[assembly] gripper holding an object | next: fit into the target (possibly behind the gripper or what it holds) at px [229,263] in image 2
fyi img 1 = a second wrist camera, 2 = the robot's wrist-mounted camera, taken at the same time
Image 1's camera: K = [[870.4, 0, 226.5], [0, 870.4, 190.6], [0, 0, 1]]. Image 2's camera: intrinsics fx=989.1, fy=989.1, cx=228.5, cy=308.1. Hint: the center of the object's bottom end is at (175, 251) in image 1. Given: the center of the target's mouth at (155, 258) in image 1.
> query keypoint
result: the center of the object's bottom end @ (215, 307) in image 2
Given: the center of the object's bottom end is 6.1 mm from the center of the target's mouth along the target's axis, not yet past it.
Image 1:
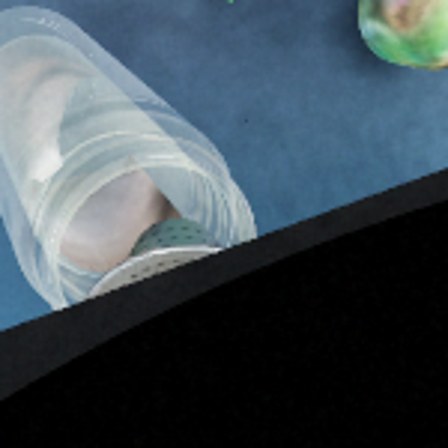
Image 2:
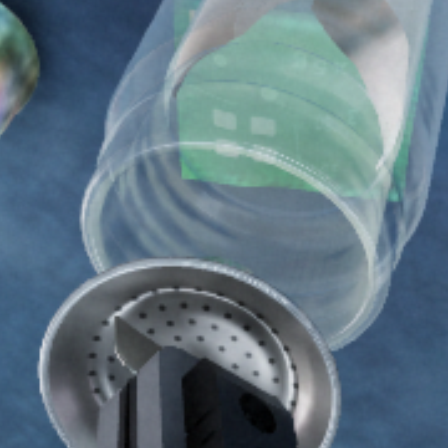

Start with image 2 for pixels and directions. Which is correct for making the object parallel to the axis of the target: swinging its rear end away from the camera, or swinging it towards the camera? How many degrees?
Away, 20°
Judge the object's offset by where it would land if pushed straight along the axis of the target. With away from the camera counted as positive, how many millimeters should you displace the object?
-5.4 mm
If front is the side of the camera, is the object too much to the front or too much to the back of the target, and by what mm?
Too much to the back, 5.4 mm.
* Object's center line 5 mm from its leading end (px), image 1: (176, 264)
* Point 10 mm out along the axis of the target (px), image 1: (167, 275)
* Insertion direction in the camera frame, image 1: [-0.36, -0.34, 0.87]
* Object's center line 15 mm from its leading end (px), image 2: (200, 353)
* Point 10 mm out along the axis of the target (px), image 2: (214, 305)
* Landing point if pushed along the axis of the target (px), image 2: (224, 283)
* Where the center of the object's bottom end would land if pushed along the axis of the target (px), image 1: (167, 241)
